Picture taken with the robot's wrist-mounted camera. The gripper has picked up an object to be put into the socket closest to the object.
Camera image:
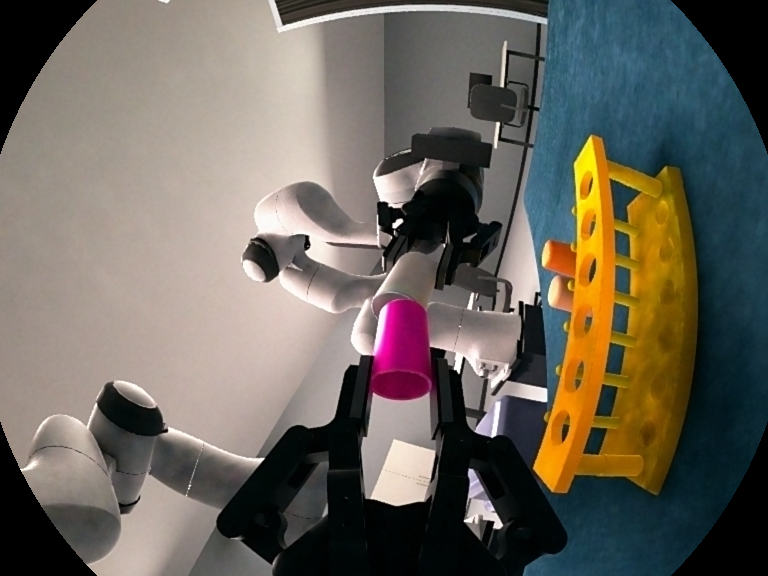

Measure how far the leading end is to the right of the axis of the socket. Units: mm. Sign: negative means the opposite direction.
4.3
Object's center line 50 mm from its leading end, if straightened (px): (376,378)
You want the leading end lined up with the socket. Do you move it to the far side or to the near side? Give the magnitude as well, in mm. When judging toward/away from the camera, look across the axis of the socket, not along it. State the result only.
Far side, 6.3 mm
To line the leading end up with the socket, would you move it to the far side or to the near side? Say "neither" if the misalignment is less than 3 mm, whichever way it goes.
Far side
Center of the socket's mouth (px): (396,312)
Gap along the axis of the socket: 3.8 mm
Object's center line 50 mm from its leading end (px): (401,382)
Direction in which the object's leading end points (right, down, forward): [0.07, -0.65, 0.75]
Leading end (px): (403,313)
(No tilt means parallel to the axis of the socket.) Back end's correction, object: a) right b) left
b
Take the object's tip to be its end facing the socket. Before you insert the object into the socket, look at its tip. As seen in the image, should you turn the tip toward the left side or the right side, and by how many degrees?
The right side, 15 degrees
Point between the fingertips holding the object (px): (402,376)
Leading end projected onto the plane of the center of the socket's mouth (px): (405,309)
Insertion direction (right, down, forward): [0.33, -0.61, 0.72]
